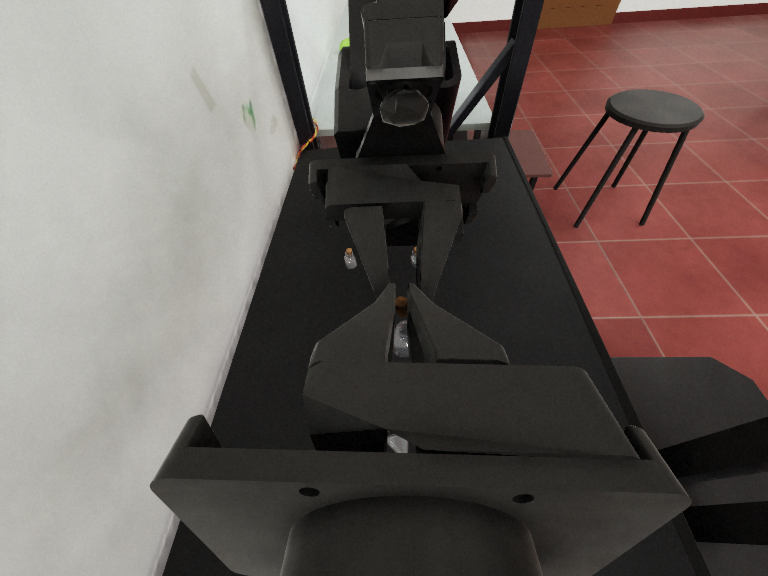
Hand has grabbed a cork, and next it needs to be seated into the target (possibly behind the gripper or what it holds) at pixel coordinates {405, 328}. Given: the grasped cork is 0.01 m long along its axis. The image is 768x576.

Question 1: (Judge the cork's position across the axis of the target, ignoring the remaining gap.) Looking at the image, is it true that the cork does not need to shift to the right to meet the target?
No
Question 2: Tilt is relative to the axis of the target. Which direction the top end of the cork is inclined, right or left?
It is inclined to the left.
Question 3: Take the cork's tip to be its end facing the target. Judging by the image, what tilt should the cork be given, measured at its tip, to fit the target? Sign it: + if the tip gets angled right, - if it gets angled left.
-8°
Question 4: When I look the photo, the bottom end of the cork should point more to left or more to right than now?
left
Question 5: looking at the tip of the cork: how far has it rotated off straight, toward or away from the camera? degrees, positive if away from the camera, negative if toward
-6°
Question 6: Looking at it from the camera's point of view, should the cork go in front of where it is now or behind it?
front
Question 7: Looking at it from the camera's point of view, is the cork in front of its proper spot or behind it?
behind
